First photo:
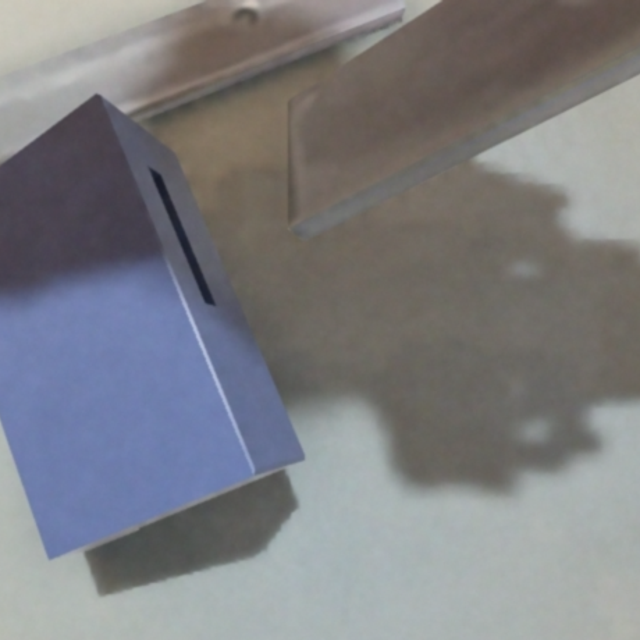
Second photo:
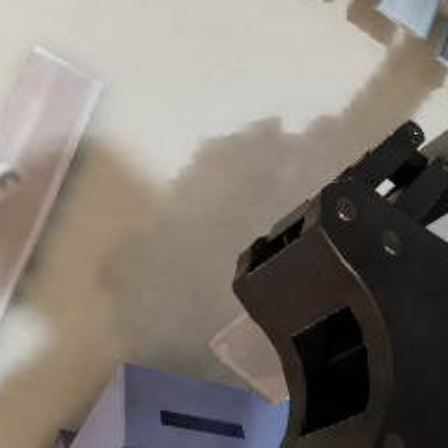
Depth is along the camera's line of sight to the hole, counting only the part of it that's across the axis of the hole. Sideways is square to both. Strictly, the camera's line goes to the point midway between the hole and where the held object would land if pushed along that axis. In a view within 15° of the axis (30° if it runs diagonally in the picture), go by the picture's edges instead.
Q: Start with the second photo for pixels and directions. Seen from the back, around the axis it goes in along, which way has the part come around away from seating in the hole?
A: Clockwise
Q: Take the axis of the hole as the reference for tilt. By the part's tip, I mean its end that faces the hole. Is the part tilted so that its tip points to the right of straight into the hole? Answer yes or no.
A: no
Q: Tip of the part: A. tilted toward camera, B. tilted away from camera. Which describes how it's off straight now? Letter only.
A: B
